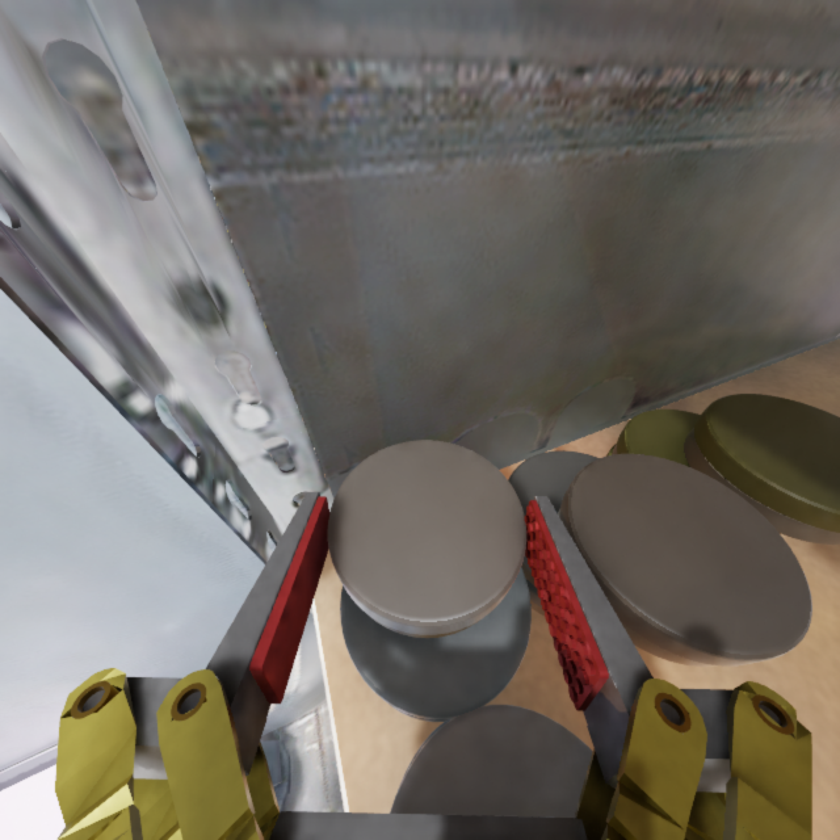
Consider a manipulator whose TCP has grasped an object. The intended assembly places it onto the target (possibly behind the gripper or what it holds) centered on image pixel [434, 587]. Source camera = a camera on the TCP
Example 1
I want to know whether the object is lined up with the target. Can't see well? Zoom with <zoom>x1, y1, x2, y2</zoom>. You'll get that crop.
<zoom>230, 280, 660, 710</zoom>
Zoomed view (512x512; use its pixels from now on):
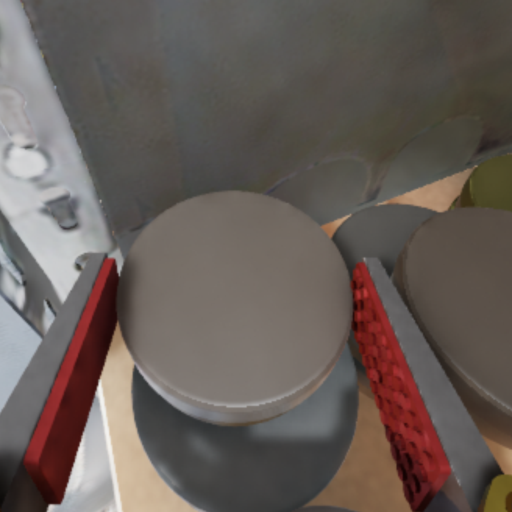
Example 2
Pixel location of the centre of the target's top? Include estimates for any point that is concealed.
(244, 366)
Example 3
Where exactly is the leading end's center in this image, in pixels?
(233, 308)
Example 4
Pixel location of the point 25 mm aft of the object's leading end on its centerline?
(234, 275)
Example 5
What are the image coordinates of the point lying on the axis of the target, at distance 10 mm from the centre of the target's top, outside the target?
(244, 356)
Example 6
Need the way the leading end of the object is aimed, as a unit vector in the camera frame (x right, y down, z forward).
[0.00, 0.71, 0.70]
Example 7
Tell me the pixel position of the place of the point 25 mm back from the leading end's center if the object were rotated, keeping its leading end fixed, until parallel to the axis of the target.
(233, 275)
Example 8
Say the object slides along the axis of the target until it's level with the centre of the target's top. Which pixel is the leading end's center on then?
(233, 310)
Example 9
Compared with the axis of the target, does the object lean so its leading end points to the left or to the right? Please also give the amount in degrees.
Left, 1.0°
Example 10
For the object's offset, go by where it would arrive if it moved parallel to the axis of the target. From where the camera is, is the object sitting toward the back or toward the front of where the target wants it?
back
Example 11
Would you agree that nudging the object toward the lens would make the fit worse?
No
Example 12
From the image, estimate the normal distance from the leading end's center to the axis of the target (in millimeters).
20.1 mm
